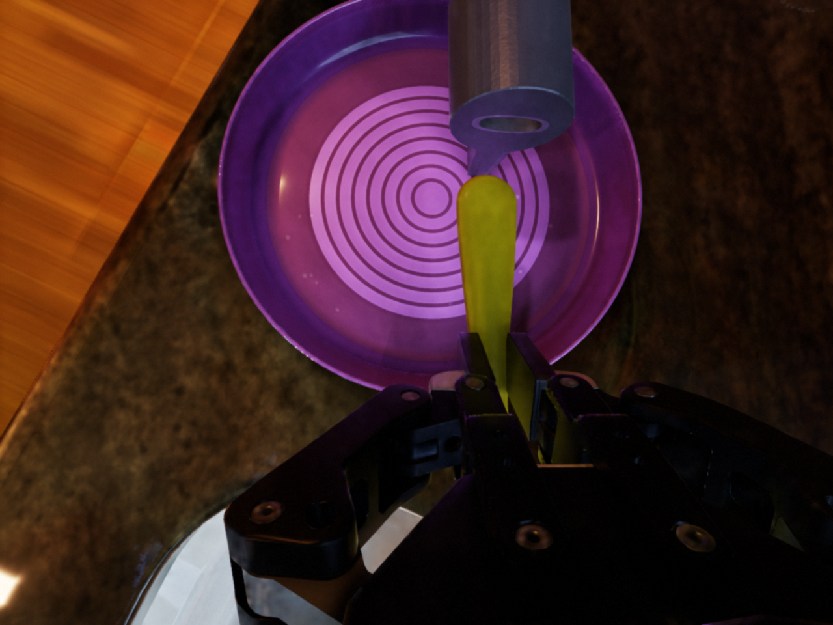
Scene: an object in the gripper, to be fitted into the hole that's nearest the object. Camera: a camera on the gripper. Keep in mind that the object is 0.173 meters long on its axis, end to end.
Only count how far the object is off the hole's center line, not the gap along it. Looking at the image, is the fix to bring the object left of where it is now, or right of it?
The fix is to bring it right.
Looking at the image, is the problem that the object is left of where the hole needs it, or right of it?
It's left of it.
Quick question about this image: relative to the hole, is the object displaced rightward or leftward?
It's displaced leftward.
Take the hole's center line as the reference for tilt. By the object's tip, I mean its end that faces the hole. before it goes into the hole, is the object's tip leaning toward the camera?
yes
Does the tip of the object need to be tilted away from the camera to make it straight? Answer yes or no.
yes
